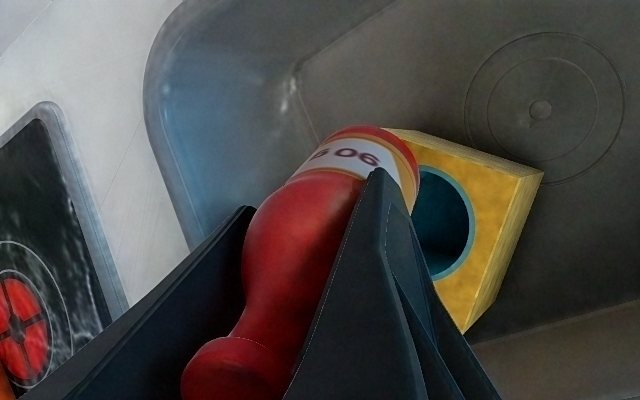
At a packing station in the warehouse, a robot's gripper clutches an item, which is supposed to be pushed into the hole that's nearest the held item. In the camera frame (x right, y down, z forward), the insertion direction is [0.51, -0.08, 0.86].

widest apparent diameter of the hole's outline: 108 px
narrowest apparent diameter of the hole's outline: 100 px
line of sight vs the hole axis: 22°
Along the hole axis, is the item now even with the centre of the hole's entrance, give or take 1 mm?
no
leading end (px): (365,176)
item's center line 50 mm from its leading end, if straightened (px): (272,185)
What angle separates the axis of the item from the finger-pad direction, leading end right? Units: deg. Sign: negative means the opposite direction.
0
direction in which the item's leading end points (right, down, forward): [0.28, -0.38, 0.88]
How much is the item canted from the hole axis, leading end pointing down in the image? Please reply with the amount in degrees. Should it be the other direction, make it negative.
-20
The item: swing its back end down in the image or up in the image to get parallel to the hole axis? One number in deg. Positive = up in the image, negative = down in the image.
20
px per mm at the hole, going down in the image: 3.0
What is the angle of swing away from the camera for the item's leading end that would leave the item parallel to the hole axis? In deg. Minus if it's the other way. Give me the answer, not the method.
-9
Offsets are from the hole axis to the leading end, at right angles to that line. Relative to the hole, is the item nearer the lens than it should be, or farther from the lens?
Farther
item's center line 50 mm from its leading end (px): (322,250)
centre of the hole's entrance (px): (415,223)
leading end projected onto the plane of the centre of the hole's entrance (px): (385,174)
